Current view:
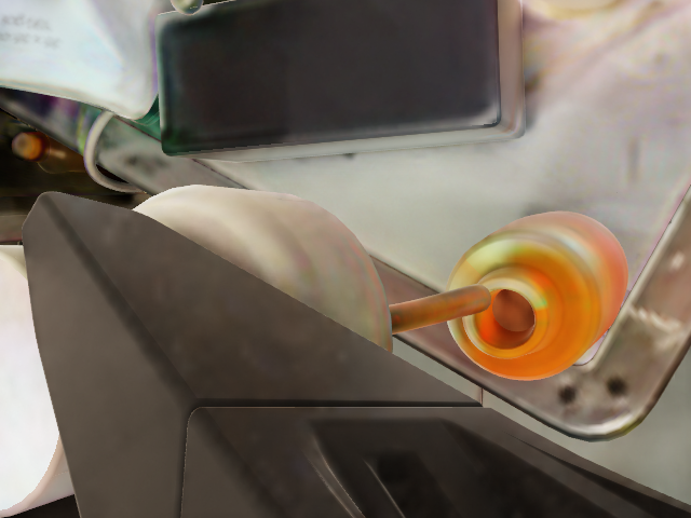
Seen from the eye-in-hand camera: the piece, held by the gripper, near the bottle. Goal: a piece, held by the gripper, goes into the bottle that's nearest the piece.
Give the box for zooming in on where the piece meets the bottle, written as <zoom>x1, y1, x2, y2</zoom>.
<zoom>380, 190, 550, 360</zoom>
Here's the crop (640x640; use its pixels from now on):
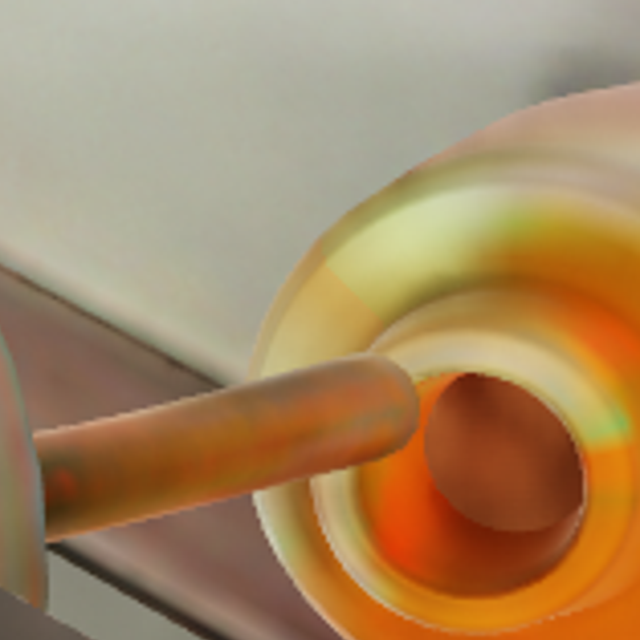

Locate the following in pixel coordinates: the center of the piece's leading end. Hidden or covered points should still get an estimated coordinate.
[373, 406]

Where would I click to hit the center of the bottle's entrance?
[467, 482]

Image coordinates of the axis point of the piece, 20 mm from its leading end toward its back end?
[256, 424]

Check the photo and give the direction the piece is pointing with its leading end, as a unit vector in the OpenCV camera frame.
[0.49, 0.00, 0.87]

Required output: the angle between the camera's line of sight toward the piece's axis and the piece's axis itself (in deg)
19 deg

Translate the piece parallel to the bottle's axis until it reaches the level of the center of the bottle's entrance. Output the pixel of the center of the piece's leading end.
[389, 396]

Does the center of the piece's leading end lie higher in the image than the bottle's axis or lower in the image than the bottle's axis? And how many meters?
higher, 0.0053 m

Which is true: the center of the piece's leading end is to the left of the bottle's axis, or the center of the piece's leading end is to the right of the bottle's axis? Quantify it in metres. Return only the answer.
left, 0.0051 m

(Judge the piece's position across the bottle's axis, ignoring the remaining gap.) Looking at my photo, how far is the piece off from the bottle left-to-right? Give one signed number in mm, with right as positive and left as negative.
-5.1 mm

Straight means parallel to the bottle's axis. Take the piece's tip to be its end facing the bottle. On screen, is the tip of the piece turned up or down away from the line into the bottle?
down

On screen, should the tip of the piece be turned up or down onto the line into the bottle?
up
